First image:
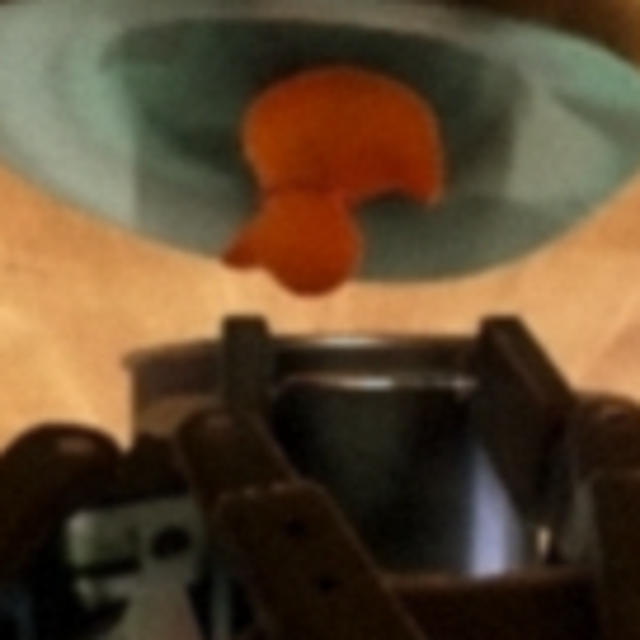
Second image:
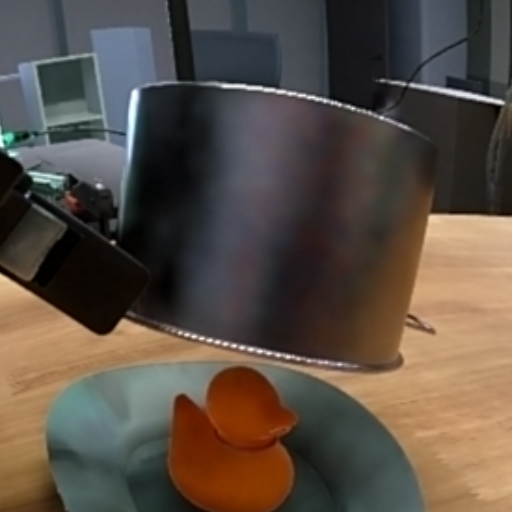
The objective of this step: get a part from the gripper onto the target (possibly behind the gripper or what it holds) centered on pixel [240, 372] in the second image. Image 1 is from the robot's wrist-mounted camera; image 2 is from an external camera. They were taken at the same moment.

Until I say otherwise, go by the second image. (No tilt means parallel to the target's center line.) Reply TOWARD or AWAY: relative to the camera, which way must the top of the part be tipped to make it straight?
TOWARD
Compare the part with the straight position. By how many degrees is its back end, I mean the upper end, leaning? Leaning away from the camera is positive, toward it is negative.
+12°
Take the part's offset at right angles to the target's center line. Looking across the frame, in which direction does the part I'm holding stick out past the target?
To the right.
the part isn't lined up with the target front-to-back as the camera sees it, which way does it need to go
forward, toward the camera
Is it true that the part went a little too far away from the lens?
Yes
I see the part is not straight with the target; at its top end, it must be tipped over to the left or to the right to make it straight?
It must be tipped to the left.
